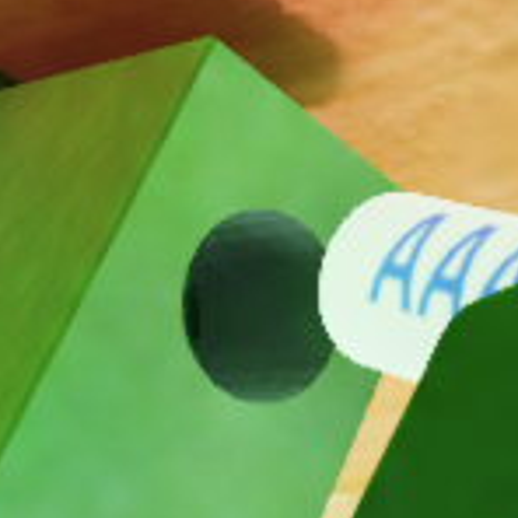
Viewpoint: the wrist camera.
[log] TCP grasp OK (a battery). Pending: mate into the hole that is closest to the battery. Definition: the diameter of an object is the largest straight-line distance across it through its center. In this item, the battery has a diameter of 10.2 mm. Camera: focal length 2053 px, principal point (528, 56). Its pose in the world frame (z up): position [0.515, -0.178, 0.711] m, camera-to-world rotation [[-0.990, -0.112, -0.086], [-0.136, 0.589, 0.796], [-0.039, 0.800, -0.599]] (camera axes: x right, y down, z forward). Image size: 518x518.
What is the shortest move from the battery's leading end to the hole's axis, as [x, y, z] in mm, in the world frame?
[-3.4, 2.4, -1.1]

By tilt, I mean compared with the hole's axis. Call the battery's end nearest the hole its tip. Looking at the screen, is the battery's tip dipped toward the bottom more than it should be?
No

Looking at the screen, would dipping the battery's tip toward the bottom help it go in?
Yes

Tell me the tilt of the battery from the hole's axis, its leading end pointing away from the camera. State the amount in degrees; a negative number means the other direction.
3

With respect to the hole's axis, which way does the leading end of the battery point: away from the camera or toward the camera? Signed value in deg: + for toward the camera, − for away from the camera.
-3

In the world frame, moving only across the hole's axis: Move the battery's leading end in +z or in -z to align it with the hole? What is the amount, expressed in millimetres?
1.1 mm -z

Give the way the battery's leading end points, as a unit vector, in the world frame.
[0.59, 0.64, -0.49]

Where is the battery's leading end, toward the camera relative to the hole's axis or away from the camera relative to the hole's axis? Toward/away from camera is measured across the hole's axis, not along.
toward

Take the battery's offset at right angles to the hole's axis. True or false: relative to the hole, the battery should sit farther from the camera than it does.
True

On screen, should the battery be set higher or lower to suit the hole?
lower

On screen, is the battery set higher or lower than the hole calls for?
higher
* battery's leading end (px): (387, 278)
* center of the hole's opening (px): (264, 305)
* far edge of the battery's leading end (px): (456, 273)
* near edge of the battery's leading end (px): (313, 284)
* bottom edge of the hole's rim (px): (272, 404)
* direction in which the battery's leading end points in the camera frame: [-0.65, -0.08, 0.76]
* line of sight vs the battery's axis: 38°
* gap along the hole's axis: 17.8 mm
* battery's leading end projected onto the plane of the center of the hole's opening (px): (209, 296)
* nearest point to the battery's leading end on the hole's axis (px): (442, 288)
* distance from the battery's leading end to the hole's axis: 4.3 mm
